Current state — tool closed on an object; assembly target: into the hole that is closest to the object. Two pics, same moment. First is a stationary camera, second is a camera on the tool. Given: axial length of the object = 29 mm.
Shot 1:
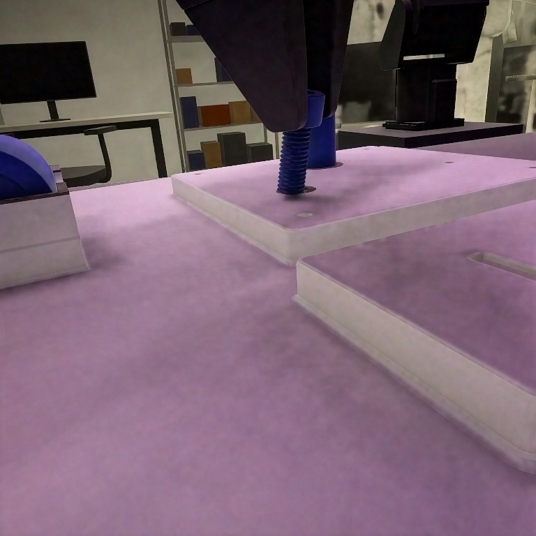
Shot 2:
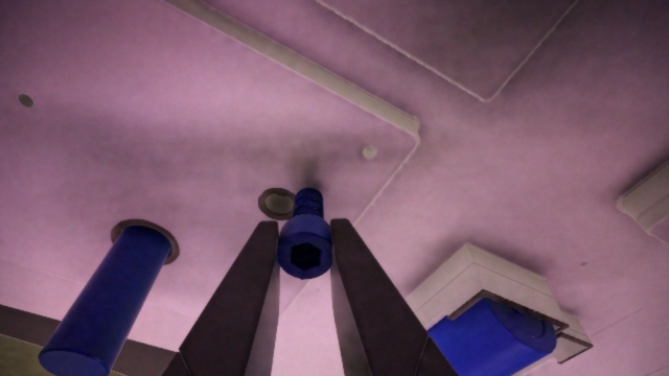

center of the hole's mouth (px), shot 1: (296, 189)
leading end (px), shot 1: (290, 190)
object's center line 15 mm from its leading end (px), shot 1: (296, 141)
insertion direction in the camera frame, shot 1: [0.07, 0.93, 0.37]
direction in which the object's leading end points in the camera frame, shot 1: [-0.09, 0.86, 0.51]
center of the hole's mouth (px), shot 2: (279, 204)
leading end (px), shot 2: (309, 199)
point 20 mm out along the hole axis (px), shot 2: (268, 254)
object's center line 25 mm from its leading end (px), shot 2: (304, 247)
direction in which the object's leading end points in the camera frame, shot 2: [-0.02, -0.42, 0.91]
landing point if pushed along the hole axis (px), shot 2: (309, 195)
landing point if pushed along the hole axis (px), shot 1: (290, 196)

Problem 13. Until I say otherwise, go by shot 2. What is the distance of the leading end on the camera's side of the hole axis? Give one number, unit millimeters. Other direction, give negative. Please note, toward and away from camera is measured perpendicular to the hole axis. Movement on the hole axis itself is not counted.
5.4

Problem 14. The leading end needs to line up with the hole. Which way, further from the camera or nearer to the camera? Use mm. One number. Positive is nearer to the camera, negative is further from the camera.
-5.4

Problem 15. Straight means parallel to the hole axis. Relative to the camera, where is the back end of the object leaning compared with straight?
Toward the camera

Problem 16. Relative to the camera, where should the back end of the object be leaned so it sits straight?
Away from the camera

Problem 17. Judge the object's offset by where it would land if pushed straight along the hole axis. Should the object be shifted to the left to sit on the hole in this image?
Yes

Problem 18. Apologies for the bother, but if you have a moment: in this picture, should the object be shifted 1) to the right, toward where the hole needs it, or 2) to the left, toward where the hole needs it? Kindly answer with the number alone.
2

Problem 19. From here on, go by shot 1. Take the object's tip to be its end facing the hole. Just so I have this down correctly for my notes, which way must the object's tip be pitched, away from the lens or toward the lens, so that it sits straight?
Toward

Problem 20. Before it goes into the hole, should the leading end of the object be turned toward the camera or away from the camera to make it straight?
toward

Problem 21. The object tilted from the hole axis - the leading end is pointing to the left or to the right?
left

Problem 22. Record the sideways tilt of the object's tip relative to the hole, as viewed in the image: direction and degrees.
Left, 9.5°

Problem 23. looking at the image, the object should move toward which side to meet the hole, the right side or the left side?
the right side

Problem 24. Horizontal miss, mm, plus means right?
-1.8 mm
